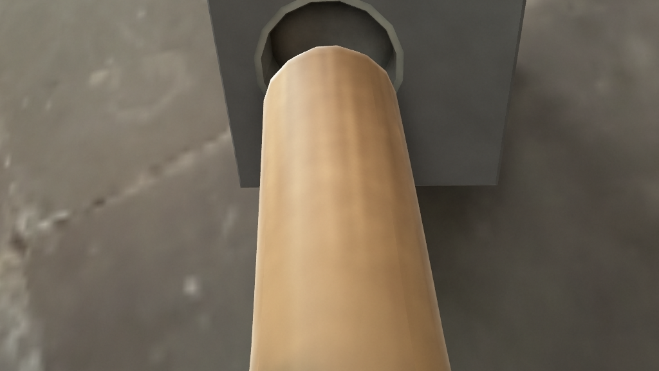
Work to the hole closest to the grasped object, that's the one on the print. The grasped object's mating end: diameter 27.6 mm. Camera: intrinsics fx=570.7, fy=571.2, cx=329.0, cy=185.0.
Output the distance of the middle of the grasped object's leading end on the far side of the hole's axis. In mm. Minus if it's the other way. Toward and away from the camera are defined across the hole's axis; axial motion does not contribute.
-0.2

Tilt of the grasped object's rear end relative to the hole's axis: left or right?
Right

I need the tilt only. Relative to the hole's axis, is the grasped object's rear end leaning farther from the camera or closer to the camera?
Farther

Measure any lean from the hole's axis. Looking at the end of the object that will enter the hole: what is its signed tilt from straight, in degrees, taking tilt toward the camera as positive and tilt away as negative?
4°
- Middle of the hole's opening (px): (328, 68)
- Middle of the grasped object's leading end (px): (328, 90)
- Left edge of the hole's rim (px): (260, 60)
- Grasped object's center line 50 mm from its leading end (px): (349, 263)
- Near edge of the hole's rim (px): (336, 0)
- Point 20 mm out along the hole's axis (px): (323, 109)
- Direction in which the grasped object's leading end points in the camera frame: [-0.07, -0.66, 0.75]
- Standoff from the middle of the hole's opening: 11.6 mm
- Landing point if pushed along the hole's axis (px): (330, 67)
